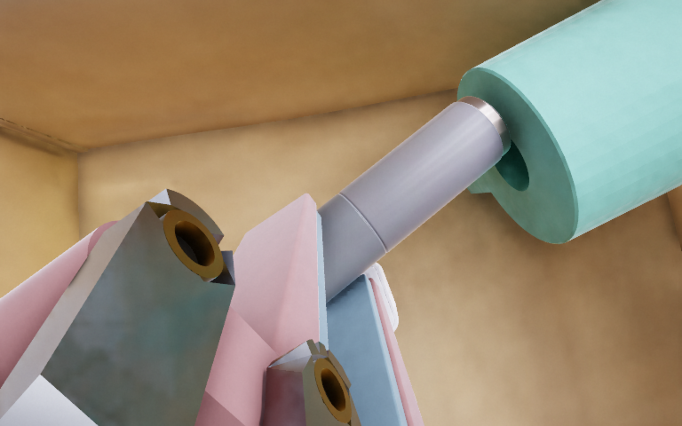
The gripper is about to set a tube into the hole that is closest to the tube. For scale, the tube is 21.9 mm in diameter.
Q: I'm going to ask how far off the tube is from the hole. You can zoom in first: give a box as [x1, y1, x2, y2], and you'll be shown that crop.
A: [200, 0, 580, 380]
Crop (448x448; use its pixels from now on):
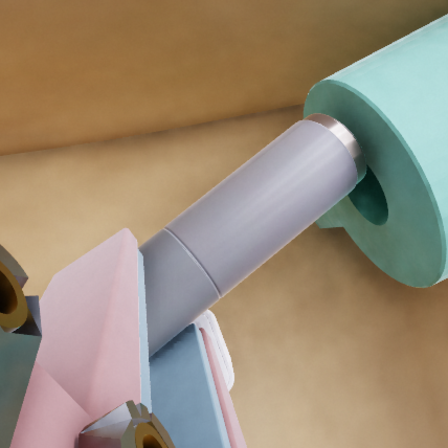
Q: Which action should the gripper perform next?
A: Tilt the tube's rear end 11° up in the image and 8° farther from the camera, pivoting on its leading end. Shift the tube 12.5 mm down in the image and 8.8 mm farther from the camera. Then guide it straight in.
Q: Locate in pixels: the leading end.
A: (334, 148)
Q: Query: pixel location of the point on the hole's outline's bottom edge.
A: (381, 225)
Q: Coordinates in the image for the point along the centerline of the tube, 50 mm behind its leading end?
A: (179, 272)
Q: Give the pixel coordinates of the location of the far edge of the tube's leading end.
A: (317, 160)
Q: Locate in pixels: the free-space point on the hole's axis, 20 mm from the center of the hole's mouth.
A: (294, 222)
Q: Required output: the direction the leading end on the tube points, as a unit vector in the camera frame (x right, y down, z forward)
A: [0.78, -0.62, 0.10]
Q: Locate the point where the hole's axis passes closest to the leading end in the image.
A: (345, 196)
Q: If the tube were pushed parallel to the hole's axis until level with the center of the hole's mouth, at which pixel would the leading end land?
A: (351, 139)
